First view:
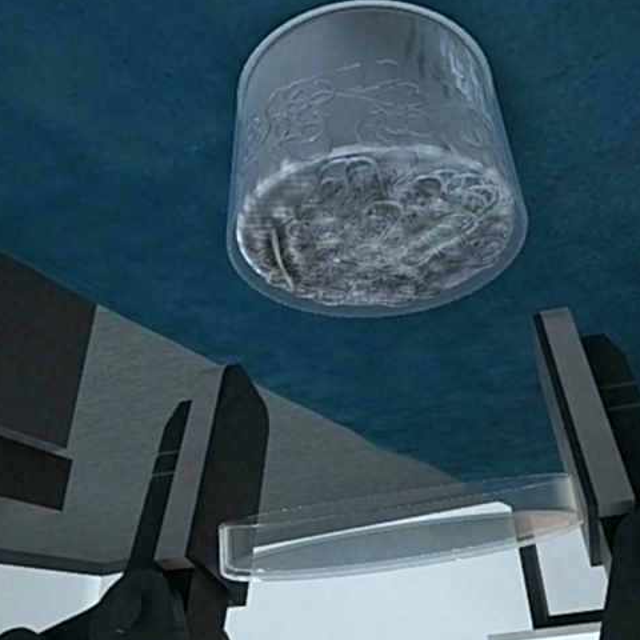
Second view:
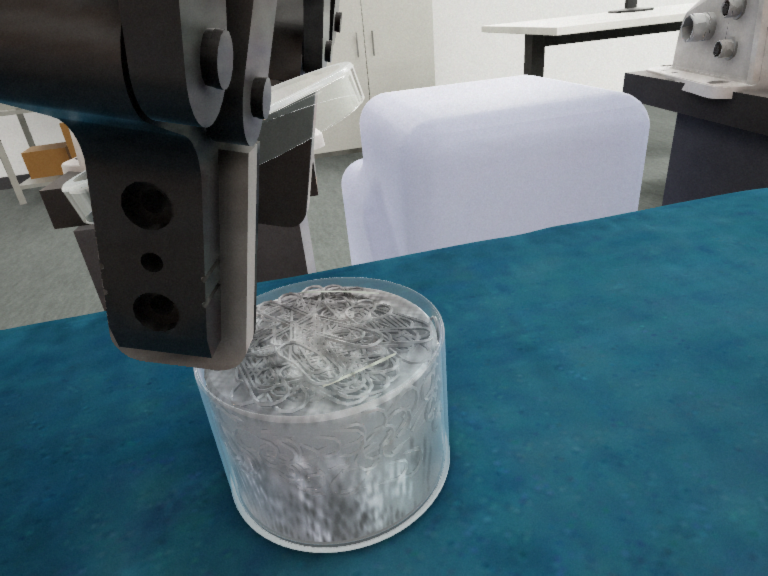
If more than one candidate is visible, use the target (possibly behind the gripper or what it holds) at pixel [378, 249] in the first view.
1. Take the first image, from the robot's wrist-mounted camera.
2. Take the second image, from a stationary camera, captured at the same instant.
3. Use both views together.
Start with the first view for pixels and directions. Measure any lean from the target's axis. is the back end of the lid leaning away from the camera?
yes
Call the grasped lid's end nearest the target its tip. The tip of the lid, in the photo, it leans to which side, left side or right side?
left
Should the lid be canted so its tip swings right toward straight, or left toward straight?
Right
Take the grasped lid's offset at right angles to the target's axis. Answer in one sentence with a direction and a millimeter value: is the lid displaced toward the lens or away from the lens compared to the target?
It is displaced 13.3 mm away from the lens.
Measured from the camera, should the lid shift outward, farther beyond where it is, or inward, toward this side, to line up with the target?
Inward
